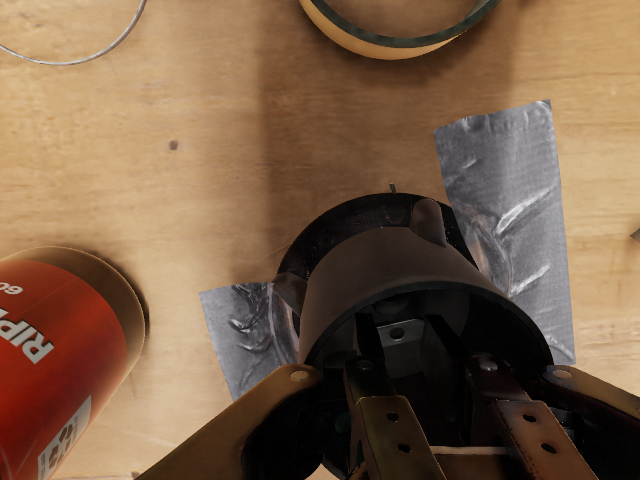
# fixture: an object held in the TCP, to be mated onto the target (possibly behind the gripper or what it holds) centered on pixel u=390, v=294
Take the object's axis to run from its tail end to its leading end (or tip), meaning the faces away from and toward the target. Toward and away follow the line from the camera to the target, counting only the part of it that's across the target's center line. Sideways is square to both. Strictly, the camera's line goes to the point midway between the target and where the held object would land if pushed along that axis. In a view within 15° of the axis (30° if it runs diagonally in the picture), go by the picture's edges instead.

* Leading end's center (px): [395, 329]
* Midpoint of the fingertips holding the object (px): [395, 337]
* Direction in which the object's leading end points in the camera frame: [0.00, -0.36, 0.93]
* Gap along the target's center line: 21.0 mm
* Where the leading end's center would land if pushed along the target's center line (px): [386, 307]

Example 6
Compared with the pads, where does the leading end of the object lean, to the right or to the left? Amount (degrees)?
Hard to tell from this view: somewhere between 19 degrees left and 12 degrees right. A closer look or another angle would help.

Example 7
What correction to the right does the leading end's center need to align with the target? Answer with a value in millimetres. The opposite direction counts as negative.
+3.7

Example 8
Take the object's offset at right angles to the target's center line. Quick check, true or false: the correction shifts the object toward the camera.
True

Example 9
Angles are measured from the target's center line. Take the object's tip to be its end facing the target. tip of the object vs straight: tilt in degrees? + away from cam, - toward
-5°

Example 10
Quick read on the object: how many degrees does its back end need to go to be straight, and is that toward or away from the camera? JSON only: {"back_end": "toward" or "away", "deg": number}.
{"back_end": "toward", "deg": 5}

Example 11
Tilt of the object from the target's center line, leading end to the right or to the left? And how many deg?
Right, 3 degrees

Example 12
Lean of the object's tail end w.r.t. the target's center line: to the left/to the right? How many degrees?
Left, 3 degrees
